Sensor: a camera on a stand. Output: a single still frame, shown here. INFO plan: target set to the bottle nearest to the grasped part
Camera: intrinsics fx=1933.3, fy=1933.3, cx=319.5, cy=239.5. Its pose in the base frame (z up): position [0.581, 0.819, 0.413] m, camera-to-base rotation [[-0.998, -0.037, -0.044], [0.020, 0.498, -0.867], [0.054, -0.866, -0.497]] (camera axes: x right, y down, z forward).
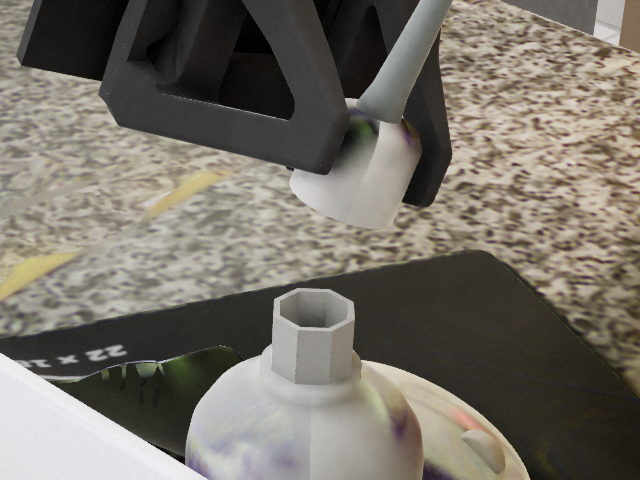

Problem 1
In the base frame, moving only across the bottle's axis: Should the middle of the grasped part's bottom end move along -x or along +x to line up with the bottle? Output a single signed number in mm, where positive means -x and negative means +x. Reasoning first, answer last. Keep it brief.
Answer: Move right ≈ -4.6 mm, along [-1.00, 0.06, 0.00]
Move to the far side ≈ -2.3 mm, along [-0.06, -1.00, 0.00]
x: -4.6 × -1.0 + -2.3 × -0.06 = 4.7 mm
Final answer: -4.7
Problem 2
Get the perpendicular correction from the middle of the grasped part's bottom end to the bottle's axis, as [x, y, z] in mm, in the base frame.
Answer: [4.8, 2.0, 0.0]
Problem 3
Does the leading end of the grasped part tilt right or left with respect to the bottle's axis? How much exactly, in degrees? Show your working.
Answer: Leading end at (341, 201)
30 mm back along its center line: (389, 82)
If it were straight, that would be at (349, 81)
The difference has a component of 40.2 px right
At about 4.56 px/mm, that's 40.2 / 4.56 = 8.8 mm
Its rear end leans asin(8.8 / 30) = 17° that way, so its leading end points left
Final answer: 17° left
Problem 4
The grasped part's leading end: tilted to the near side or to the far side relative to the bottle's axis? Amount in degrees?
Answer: 8° to the near side
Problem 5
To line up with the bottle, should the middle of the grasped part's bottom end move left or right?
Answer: Left
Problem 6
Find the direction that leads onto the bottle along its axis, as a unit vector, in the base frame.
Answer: [0.00, 0.00, -1.00]
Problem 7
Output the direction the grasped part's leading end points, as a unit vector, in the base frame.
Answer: [0.30, 0.12, -0.95]
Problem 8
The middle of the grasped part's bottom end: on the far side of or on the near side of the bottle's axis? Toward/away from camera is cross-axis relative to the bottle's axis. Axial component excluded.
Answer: Far side
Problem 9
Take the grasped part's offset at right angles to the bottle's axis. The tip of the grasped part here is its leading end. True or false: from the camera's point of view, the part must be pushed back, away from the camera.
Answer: False
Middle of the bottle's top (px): (314, 308)
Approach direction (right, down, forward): [-0.05, 0.87, 0.50]
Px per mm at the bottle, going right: 4.3
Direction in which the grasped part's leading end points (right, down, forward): [-0.35, 0.87, 0.35]
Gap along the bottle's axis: 27.5 mm
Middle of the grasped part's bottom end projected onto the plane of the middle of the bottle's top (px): (334, 305)
